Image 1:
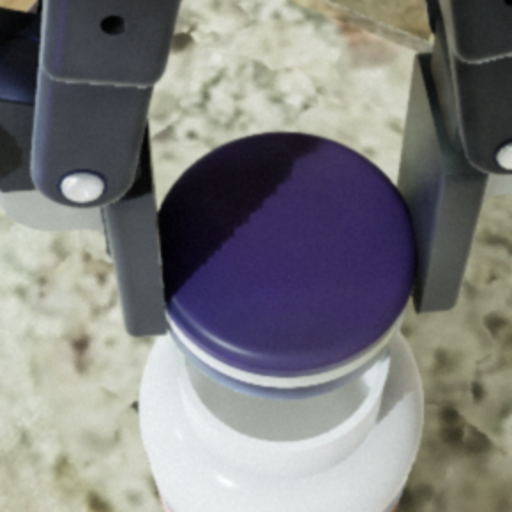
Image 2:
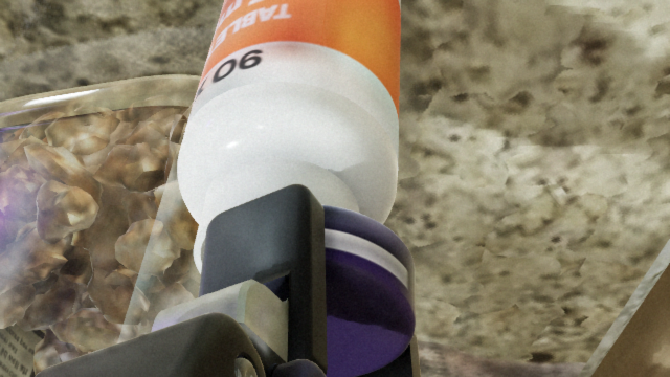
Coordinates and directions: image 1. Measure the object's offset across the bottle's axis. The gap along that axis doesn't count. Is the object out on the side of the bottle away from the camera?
Yes

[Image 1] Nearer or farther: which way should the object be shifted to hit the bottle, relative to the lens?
Nearer
